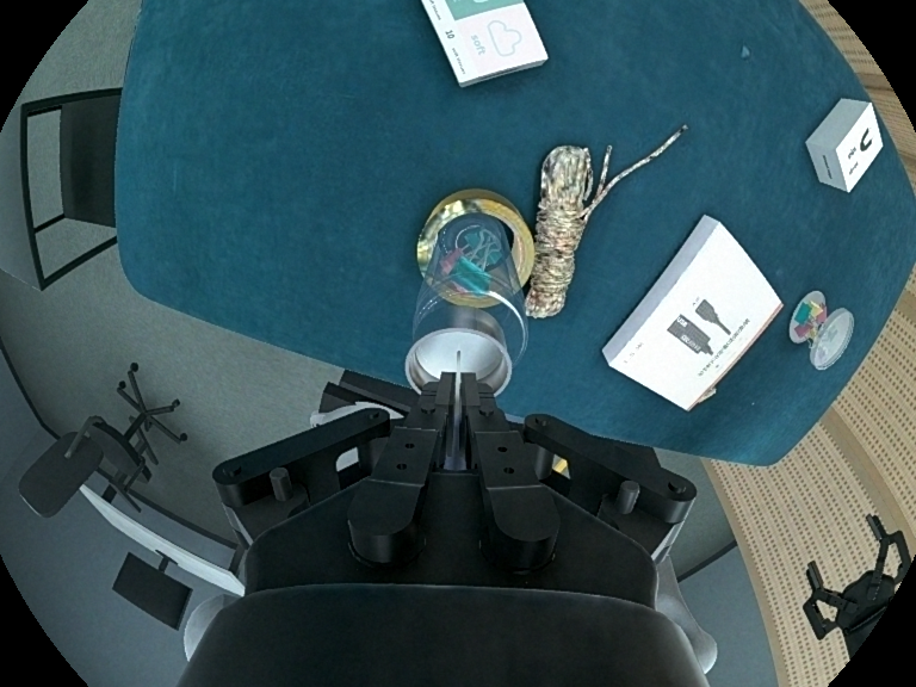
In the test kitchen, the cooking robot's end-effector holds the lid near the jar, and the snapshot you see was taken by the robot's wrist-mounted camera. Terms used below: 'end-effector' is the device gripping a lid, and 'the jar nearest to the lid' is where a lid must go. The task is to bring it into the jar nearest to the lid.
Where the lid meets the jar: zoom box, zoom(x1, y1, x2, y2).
zoom(330, 210, 580, 460)
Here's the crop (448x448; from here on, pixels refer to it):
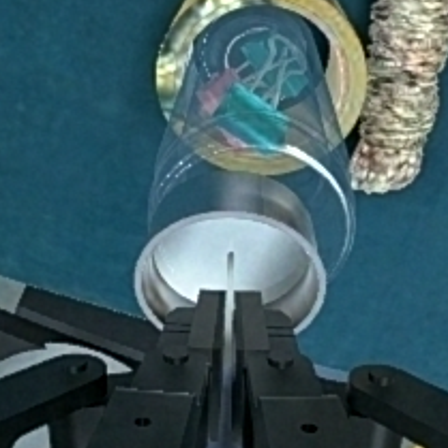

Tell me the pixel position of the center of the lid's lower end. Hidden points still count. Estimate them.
[231, 238]

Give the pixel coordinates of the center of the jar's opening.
[251, 233]

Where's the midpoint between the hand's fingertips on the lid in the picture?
[228, 336]

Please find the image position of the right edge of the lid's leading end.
[313, 241]

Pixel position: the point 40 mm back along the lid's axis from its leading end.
[228, 341]

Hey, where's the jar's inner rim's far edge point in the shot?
[246, 305]

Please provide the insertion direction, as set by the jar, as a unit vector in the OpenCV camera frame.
[0.04, -0.55, 0.83]

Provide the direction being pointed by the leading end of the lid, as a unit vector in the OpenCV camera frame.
[0.02, -0.62, 0.78]

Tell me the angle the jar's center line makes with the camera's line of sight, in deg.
33°

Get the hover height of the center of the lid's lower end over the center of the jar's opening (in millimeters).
3 mm

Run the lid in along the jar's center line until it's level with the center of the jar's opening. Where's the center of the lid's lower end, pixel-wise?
[232, 233]

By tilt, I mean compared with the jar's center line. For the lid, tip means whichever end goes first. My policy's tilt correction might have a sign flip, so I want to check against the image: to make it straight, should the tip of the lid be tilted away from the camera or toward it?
The tip should be tilted away from the camera.
